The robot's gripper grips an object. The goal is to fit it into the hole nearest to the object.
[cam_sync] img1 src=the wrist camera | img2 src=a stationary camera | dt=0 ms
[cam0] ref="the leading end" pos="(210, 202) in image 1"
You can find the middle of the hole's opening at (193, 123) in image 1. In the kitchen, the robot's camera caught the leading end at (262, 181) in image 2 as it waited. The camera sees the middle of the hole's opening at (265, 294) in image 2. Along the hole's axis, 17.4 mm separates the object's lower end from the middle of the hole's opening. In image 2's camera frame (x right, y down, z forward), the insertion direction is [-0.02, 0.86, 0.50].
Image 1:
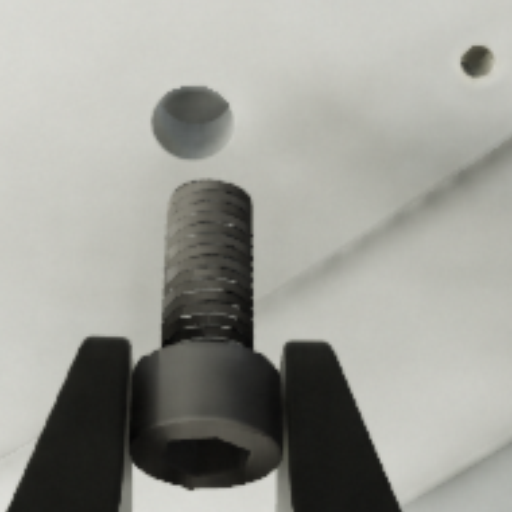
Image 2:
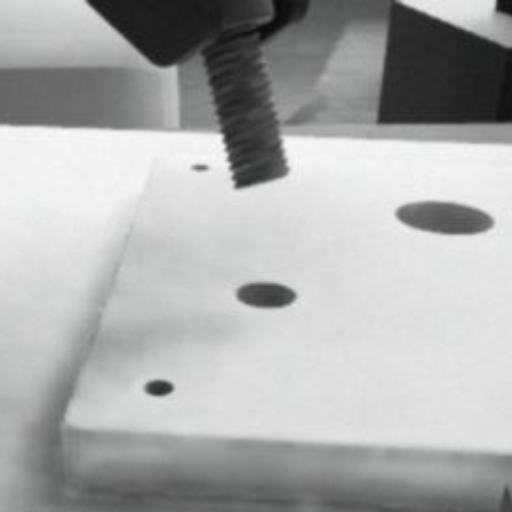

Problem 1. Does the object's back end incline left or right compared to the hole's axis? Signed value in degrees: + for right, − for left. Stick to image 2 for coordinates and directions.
-17.4
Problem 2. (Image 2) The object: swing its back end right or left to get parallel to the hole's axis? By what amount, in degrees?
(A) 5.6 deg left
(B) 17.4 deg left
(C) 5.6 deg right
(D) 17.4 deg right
D
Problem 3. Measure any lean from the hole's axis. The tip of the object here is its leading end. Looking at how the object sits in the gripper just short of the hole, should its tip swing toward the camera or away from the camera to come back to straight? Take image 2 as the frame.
Its tip should swing 13.9° away from the camera.
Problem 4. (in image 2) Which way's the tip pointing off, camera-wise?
Toward the camera.
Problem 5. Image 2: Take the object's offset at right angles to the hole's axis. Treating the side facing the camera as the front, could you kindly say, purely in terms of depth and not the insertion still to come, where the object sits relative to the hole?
In front of it
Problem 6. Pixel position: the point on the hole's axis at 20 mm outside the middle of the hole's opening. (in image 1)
(187, 212)
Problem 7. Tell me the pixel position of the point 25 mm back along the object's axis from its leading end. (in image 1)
(206, 427)
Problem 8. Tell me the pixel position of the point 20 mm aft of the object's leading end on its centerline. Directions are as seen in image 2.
(227, 31)
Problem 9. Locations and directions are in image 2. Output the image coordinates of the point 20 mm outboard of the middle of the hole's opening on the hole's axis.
(275, 160)
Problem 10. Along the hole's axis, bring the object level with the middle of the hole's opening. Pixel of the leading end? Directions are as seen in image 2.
(255, 297)
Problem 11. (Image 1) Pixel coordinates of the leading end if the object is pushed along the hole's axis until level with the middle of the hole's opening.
(212, 126)
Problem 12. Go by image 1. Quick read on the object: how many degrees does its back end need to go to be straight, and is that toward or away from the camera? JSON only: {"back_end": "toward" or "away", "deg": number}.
{"back_end": "toward", "deg": 22.1}
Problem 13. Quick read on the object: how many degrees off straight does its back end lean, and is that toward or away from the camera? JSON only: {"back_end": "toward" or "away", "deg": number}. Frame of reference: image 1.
{"back_end": "away", "deg": 22.1}
